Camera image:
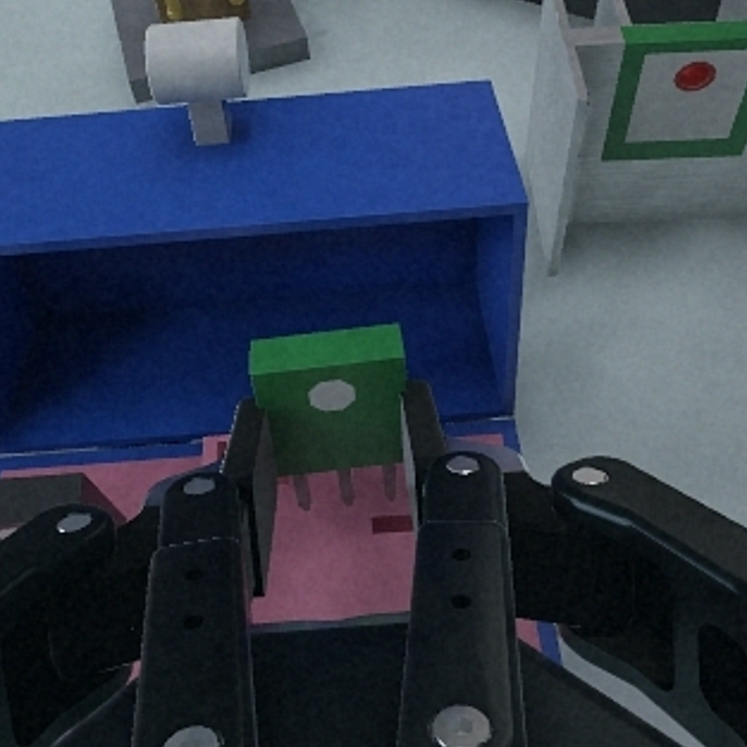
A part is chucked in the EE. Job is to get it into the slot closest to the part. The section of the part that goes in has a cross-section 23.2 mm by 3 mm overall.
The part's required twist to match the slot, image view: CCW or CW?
CW
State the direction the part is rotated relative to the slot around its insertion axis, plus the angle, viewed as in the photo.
counterclockwise, 2.6°
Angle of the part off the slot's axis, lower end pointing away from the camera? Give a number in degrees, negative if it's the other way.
-10.3
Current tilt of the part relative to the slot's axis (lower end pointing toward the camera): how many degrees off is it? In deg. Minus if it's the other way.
10.3
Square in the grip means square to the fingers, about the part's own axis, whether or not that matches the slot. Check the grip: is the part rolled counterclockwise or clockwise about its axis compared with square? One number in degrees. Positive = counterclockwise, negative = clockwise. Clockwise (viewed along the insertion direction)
1.7
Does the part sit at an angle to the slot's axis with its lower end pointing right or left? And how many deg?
Right, 0.5 degrees
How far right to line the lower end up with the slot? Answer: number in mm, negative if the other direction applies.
17.1
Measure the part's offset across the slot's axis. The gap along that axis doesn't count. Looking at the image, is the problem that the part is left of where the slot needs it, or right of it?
It's left of it.
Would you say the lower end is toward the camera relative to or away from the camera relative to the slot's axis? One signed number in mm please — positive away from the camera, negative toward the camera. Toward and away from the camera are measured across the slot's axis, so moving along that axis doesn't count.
2.3
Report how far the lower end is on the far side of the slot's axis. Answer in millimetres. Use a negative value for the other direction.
2.3
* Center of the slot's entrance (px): [423, 521]
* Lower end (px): [349, 504]
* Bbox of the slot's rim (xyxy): [371, 510, 475, 534]
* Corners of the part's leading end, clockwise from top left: [302, 506], [394, 495], [395, 502], [303, 513]
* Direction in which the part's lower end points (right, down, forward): [0.09, 0.80, 0.60]
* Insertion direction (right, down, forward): [0.07, 0.68, 0.73]
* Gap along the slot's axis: 8.0 mm
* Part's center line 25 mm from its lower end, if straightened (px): [341, 457]
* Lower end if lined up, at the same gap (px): [423, 508]
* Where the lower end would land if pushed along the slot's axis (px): [351, 517]
